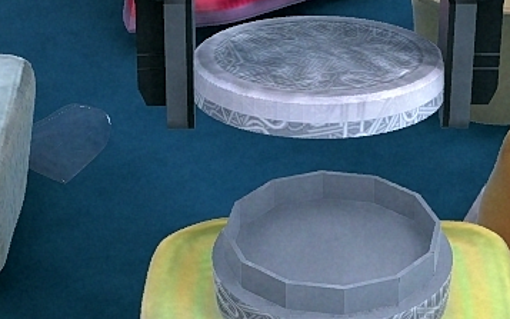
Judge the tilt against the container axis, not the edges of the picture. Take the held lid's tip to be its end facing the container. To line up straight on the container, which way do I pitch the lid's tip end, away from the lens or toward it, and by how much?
Away from the lens, 8°

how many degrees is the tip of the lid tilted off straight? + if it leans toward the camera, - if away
+8°

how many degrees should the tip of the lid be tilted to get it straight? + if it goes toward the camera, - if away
-8°

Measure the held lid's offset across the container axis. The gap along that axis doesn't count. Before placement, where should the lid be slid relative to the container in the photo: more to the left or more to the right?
It should be slid more to the right.

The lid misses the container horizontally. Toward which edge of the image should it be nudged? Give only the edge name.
right

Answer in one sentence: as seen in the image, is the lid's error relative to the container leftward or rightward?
Its error is leftward.
